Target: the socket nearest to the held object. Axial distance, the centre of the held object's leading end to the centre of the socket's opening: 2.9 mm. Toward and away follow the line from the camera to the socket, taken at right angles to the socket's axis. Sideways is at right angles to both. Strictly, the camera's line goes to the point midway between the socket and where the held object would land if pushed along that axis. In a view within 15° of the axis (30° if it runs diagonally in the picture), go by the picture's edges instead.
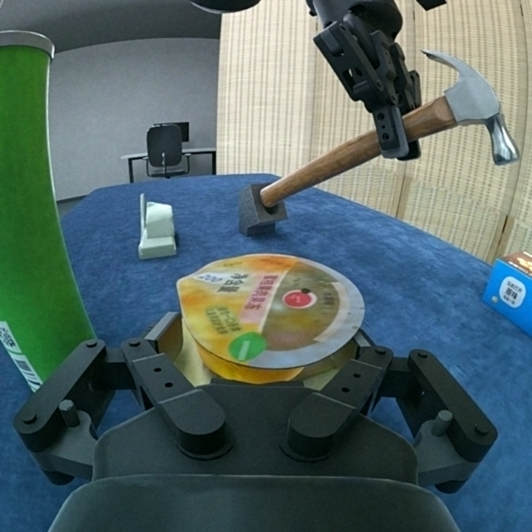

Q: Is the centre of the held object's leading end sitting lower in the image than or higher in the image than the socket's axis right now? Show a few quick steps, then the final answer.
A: Leading end at (266, 198), socket at (270, 203)
Gap along the axis ≈ 2.9 mm
Pushed straight in, it lands at (265, 198)
Its miss has a component of 6.4 px toward the top of the picture
Scale that way ≈ 0.73 px/mm
Offset = 6.4 / 0.73 = 8.8 mm
=> higher
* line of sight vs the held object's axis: 36 degrees
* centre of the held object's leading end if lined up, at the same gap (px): (271, 202)
